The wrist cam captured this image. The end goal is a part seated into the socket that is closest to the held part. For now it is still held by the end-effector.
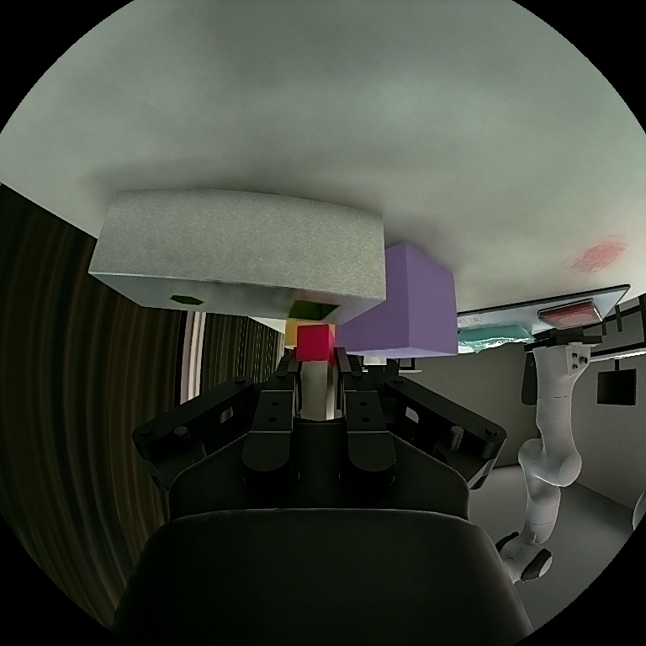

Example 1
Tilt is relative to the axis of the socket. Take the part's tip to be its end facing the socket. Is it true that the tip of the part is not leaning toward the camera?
Yes

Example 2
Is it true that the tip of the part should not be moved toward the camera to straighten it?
No

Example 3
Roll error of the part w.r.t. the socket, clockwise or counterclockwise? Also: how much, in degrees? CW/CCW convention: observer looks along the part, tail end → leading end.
23 deg counterclockwise

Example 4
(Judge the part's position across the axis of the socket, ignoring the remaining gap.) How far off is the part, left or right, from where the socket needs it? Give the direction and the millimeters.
5.6 mm right

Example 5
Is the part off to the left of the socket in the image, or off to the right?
It's off to the right.

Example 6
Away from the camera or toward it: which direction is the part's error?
Away from the camera.

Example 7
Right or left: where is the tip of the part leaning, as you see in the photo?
left

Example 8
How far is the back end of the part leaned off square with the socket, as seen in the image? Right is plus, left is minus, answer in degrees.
3°

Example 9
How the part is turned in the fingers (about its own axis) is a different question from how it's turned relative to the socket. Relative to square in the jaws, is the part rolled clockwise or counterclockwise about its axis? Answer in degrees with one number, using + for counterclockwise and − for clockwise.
10

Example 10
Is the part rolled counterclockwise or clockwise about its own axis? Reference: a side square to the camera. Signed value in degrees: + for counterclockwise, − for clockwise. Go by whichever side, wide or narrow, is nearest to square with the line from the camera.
10
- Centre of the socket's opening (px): (310, 312)
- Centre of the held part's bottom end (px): (318, 334)
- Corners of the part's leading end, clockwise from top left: (296, 325), (328, 323), (336, 342), (310, 343)
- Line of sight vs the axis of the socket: 77 deg
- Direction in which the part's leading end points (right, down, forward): [-0.01, -0.94, 0.33]
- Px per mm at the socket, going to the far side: 0.4
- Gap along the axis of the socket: 11.0 mm
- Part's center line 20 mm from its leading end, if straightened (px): (316, 367)
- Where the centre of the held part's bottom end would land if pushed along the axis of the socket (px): (319, 316)
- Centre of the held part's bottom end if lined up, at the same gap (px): (309, 331)
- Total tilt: 9 deg
